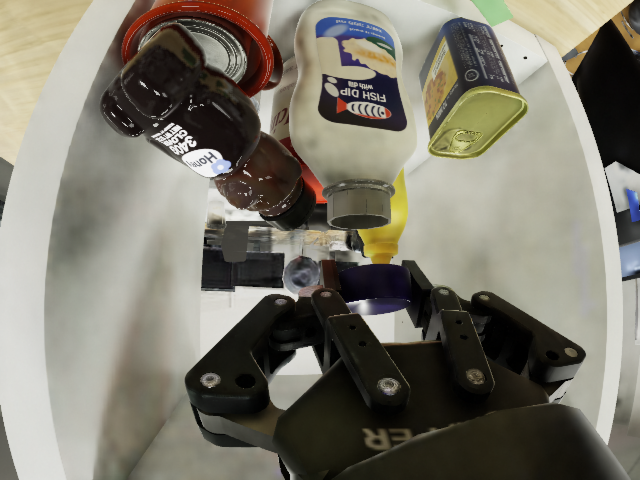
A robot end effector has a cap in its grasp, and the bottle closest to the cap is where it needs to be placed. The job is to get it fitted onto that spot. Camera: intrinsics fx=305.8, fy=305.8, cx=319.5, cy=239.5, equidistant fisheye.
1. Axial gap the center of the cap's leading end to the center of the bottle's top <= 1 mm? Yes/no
No
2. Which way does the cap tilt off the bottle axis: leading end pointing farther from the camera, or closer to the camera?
Farther
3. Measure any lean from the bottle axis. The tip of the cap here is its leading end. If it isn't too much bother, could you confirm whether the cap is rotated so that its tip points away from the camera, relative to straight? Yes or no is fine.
Yes
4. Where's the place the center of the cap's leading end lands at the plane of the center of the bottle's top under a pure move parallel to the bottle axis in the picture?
(370, 222)
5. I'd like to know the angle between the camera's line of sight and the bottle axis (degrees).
76.1
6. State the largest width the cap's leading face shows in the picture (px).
77
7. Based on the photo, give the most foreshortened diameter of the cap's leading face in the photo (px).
25
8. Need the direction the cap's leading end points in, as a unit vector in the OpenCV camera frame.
[0.00, -0.90, 0.44]
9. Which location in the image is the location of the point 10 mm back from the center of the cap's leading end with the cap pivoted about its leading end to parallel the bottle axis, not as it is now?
(371, 295)
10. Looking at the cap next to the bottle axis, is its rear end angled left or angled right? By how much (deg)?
2.8° right
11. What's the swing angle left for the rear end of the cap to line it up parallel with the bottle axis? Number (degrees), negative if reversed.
2.8
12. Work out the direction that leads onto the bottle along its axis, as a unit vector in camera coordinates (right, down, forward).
[0.01, -0.98, 0.19]
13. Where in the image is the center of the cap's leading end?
(371, 276)
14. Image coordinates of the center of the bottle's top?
(359, 222)
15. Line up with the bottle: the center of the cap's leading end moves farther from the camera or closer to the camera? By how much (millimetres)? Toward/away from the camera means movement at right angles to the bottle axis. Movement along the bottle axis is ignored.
Hard to tell from this view: probably between 5.0 mm closer and 6.0 mm farther. A closer look or another angle would help.
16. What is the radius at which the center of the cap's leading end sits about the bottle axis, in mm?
5.9
